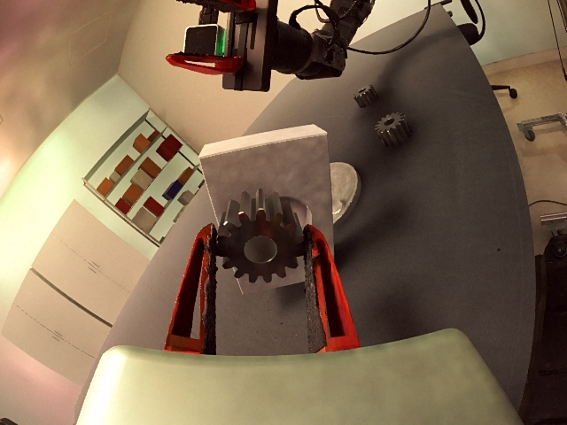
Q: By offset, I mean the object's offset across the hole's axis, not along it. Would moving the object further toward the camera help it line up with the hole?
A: No
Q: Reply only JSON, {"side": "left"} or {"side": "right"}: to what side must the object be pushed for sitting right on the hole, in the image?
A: {"side": "right"}
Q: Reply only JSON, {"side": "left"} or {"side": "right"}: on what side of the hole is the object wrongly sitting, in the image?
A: {"side": "left"}
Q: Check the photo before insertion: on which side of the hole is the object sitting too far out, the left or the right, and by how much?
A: The left, 14 mm
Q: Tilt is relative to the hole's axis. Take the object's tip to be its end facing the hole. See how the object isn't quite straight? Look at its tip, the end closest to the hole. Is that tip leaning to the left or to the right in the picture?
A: Right
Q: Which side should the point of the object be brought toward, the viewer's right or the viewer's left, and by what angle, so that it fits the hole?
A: The viewer's left, 3°
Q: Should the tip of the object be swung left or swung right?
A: It should be swung left.
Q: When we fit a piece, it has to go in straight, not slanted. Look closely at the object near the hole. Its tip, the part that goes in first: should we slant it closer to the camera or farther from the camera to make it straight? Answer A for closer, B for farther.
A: A
